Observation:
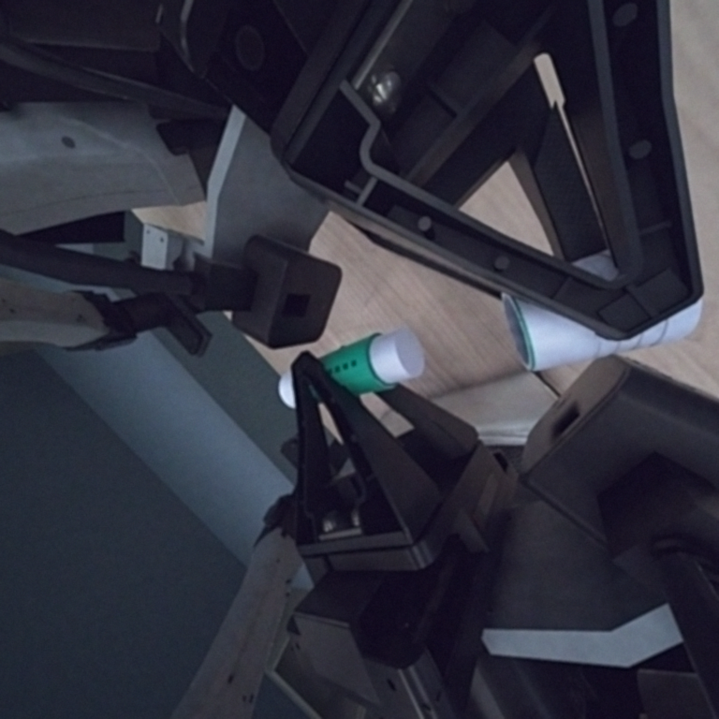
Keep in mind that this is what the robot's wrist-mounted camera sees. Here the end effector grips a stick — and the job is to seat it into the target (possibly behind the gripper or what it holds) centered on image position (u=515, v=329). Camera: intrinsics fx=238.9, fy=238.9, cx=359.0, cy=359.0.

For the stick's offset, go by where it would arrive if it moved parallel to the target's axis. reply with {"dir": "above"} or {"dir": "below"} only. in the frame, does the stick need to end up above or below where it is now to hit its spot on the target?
{"dir": "below"}
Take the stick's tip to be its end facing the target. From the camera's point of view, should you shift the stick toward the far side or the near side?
The near side
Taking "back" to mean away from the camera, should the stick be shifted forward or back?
forward
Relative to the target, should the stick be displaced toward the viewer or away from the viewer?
Toward the viewer
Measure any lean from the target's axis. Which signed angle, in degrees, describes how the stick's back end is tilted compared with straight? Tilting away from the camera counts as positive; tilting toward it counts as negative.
+14.6°
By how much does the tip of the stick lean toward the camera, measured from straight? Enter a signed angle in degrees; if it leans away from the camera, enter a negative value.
14.6°
